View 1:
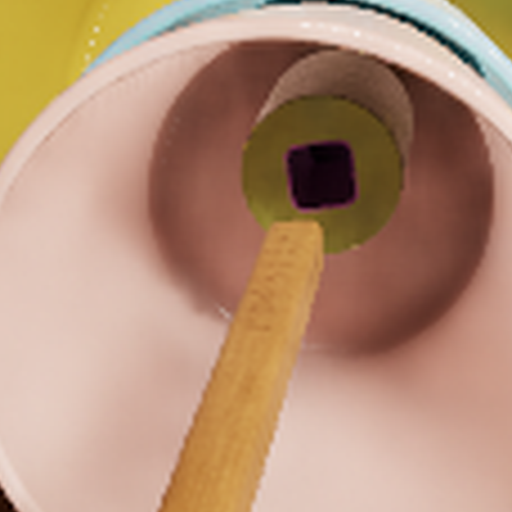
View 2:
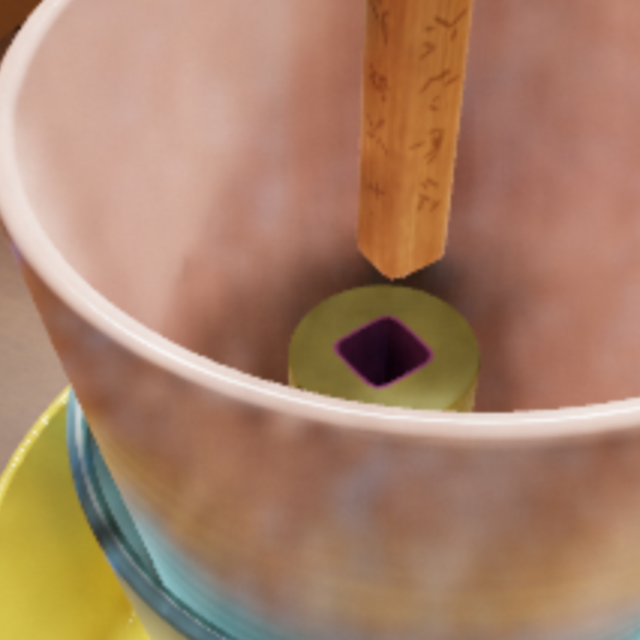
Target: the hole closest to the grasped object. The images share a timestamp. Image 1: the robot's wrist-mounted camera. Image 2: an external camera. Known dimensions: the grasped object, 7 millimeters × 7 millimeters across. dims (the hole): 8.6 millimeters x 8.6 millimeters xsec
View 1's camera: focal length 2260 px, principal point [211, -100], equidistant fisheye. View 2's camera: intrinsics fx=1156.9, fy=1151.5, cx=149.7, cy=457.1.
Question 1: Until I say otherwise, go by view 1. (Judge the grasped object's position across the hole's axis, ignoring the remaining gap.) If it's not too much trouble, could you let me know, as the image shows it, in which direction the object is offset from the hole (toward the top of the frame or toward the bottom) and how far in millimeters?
Toward the bottom of the frame, 5 mm
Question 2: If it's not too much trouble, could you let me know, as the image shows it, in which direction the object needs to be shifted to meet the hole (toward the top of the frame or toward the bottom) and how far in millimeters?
Toward the top of the frame, 5 mm
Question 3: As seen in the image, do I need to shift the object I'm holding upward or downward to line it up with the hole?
upward
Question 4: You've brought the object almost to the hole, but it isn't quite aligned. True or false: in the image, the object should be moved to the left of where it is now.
False
